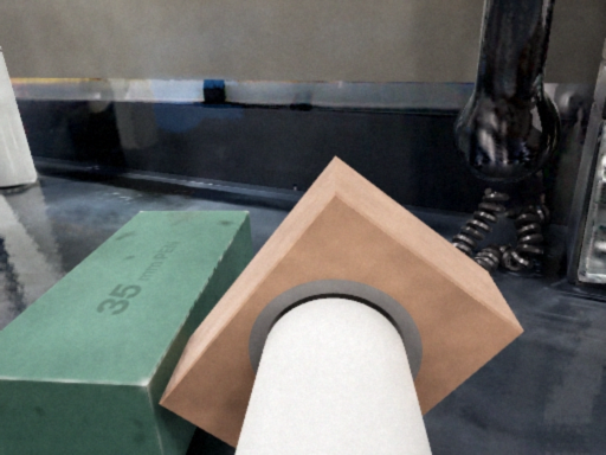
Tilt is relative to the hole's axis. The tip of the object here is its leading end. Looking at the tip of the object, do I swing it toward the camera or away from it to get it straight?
Toward
